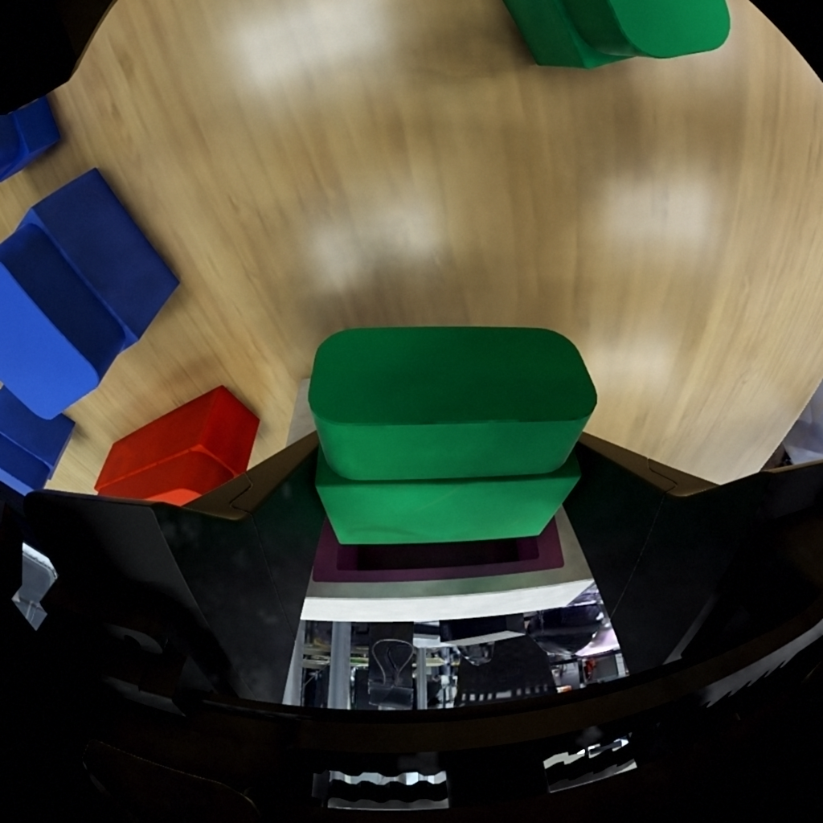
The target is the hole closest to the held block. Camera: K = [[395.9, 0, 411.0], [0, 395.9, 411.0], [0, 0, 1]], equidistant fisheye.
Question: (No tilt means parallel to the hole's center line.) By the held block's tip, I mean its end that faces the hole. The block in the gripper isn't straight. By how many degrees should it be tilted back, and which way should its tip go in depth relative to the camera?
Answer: 2°, tip toward the camera
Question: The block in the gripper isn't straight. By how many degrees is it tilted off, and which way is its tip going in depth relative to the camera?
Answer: 2°, tip away from the camera
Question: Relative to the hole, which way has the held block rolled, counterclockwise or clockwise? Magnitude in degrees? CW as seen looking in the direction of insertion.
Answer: 1° counterclockwise
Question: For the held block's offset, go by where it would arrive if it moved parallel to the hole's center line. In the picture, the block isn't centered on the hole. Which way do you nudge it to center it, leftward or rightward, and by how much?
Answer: Leftward, 1.3 mm
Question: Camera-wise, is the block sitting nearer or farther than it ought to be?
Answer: farther
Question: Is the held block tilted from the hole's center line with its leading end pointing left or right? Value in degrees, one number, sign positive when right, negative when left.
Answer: -5
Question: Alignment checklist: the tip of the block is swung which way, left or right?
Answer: left
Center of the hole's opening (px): (435, 519)
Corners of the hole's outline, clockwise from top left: (343, 480), (522, 469), (539, 558), (336, 570)
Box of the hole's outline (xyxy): [336, 469, 539, 570]
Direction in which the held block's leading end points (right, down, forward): [-0.01, 0.63, 0.78]
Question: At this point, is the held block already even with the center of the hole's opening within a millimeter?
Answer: No
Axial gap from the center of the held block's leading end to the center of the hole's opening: 9.4 mm
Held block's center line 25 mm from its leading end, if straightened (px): (436, 453)
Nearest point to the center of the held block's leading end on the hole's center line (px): (434, 507)
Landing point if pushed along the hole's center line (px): (439, 510)
